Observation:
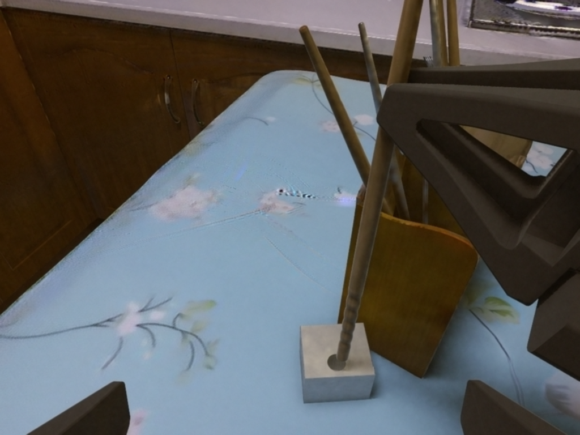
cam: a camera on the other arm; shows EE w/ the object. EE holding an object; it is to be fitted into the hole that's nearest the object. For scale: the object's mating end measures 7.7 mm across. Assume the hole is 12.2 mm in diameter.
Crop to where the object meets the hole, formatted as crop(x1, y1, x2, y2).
crop(300, 310, 400, 410)
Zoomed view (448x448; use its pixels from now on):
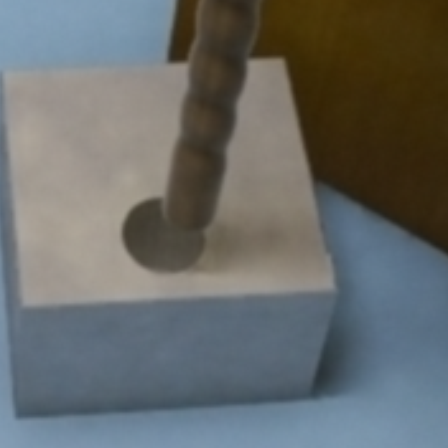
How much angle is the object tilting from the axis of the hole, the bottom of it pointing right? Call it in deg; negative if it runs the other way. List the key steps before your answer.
Bottom at (188,211)
30 mm back along its center line: (212,93)
If it were straight, that would be at (207,91)
The difference has a component of 4.6 px right
At about 7.75 px/mm, that's 4.6 / 7.75 = 0.6 mm
Its top leans asin(0.6 / 30) = 1° that way, so its bottom points left
Final answer: -1
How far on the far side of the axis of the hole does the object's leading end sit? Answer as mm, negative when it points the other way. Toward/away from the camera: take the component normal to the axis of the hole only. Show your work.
Bottom at (188,211), hole at (163,235)
Gap along the axis ≈ 12.2 mm
Pushed straight in, it lands at (181,254)
Its miss has a component of 15.4 px to the near side
Scale that way ≈ 6.2 px/mm
Offset = 15.4 / 6.2 = 2.5 mm
Final answer: -2.5
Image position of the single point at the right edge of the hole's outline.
(205,243)
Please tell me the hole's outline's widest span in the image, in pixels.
85
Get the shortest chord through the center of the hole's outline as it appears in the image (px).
75
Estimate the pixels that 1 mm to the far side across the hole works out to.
6.2
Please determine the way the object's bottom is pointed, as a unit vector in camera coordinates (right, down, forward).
[-0.02, 0.74, 0.67]
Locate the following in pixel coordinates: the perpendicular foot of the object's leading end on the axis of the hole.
(169,191)
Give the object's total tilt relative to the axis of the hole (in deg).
1
